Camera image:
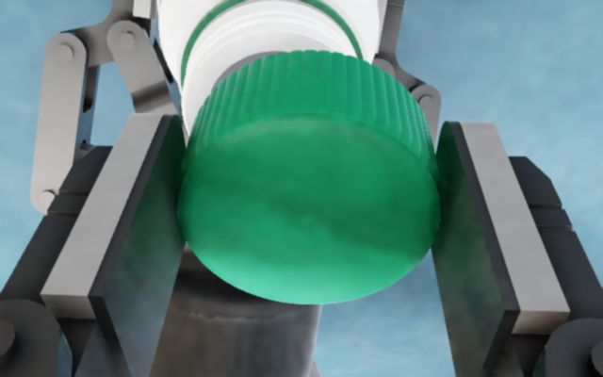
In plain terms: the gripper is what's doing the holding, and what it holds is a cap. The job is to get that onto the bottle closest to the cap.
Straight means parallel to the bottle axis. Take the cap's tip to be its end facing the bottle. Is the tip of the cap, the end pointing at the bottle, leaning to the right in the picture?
Yes

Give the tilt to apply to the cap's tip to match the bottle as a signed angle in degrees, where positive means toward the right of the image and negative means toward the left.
-6°

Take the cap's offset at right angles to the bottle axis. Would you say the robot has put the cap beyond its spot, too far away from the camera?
Yes

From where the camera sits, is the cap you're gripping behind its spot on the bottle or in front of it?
Behind

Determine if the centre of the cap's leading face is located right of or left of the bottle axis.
Right

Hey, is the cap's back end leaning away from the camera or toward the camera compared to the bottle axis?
Away

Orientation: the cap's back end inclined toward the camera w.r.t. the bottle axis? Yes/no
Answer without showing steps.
No

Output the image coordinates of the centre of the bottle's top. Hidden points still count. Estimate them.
(275, 117)

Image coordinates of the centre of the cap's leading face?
(310, 158)

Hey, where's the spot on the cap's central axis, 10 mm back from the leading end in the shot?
(309, 195)

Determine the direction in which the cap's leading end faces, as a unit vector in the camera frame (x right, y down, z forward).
[0.03, -0.65, 0.76]

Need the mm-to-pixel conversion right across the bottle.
5.3

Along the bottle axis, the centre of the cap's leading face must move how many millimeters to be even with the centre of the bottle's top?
10 mm

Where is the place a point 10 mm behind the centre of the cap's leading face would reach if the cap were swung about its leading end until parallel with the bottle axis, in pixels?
(315, 192)

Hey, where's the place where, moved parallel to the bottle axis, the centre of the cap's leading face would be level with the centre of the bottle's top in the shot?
(306, 128)
